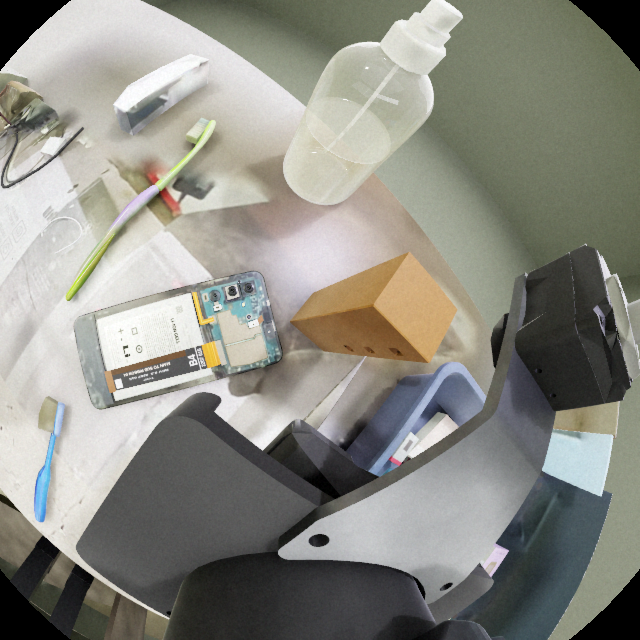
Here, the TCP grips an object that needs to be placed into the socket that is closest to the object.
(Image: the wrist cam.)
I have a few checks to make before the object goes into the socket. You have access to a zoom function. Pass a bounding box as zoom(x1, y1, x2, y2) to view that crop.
zoom(330, 320, 430, 420)
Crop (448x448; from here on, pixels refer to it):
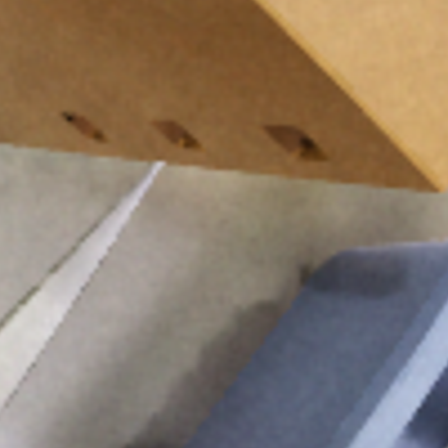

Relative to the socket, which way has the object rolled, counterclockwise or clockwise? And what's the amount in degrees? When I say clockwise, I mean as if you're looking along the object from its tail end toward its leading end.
Can't tell exactly from this view: probably between 13° clockwise and 32° counterclockwise. I'd look again from closer, or from another side.

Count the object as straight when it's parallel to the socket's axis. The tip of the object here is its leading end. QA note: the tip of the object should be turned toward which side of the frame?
Left

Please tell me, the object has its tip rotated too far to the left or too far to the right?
Too far to the right.

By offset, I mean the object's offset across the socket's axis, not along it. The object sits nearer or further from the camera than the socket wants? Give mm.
Further, 3.9 mm.

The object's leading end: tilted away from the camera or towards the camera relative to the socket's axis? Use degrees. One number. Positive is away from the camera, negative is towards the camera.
0

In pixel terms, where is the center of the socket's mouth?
(176, 134)

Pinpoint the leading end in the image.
(159, 161)

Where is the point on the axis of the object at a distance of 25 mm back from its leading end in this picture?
(35, 318)

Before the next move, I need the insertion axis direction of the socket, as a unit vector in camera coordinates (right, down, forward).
[0.59, -0.76, 0.27]

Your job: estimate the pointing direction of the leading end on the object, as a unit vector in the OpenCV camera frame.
[0.63, -0.73, 0.26]

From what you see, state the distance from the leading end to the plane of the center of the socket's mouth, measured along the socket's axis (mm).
3.0 mm

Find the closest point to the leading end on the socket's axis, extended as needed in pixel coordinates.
(163, 153)

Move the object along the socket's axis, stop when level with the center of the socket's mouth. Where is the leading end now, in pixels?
(172, 142)

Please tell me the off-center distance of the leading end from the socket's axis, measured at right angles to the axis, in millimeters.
3.9 mm
